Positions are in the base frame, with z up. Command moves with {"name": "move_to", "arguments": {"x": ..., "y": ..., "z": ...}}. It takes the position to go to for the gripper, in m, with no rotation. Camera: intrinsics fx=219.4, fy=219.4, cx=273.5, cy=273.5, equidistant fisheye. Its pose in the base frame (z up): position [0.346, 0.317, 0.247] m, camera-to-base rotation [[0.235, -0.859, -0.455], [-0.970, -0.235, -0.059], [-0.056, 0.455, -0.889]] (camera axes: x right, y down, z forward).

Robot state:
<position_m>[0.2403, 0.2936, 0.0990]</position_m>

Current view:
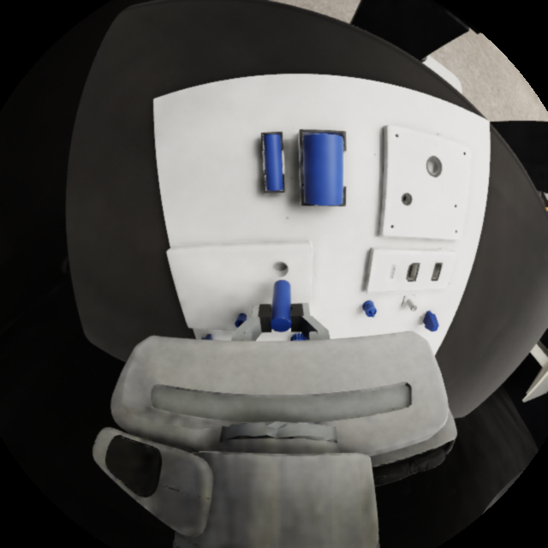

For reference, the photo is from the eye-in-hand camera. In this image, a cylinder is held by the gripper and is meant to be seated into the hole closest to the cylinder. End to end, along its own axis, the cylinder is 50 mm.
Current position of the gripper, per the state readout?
[0.2403, 0.2936, 0.0990]
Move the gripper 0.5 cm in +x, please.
{"name": "move_to", "arguments": {"x": 0.2453, "y": 0.2936, "z": 0.0990}}
